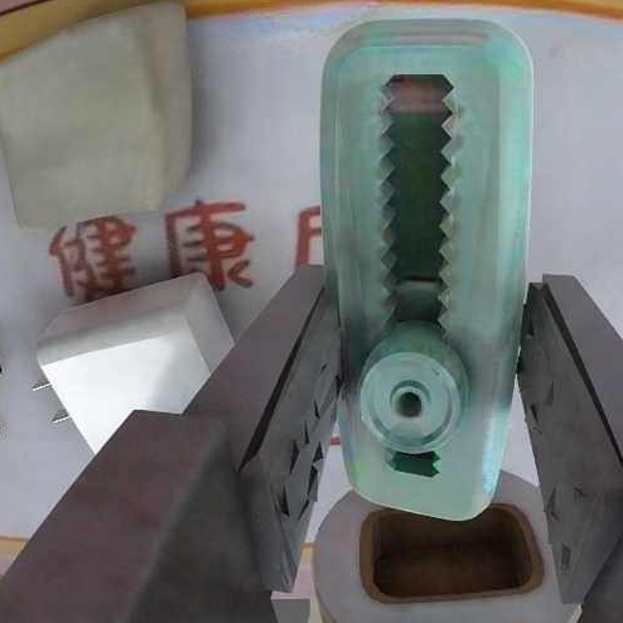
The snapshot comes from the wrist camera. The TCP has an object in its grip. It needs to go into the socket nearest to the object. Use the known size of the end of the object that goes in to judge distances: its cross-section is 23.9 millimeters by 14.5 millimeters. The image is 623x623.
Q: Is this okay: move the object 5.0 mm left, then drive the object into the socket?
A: No. That move goes the wrong way. Roll the object 18° counterclockwise, as seen from its rear end. Shift the object 5.0 mm right. Then guide it straight in.
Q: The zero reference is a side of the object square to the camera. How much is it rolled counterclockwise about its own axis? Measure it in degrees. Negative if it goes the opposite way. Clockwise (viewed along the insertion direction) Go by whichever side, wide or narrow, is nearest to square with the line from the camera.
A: -13
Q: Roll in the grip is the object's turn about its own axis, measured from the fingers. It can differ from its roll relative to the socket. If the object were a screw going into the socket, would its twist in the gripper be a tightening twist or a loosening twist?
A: It would be a tightening twist of 12 degrees.
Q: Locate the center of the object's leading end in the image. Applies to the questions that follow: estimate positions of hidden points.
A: (424, 495)
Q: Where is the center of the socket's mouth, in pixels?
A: (450, 550)
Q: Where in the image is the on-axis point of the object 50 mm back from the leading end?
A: (429, 187)
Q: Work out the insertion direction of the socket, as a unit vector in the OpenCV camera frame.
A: [0.00, 0.88, 0.47]
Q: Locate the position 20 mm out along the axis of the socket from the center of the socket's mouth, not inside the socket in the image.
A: (456, 472)
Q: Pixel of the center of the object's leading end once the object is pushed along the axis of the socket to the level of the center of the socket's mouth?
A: (422, 550)
